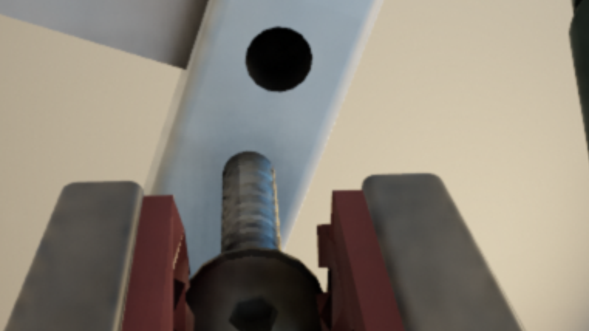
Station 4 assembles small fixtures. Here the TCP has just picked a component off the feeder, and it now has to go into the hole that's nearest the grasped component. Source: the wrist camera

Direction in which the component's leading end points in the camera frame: [-0.01, -0.45, 0.89]
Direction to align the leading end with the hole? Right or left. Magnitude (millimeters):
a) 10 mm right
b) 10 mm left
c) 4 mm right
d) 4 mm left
c
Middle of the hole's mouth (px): (278, 59)
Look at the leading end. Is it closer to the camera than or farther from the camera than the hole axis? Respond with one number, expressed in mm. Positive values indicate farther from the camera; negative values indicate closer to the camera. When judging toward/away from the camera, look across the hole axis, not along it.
8
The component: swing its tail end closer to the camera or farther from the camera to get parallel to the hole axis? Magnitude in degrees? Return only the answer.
Farther, 0.4 degrees
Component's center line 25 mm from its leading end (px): (253, 310)
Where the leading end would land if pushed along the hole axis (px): (246, 139)
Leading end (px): (248, 172)
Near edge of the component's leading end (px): (245, 148)
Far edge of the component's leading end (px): (250, 196)
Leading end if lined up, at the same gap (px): (283, 88)
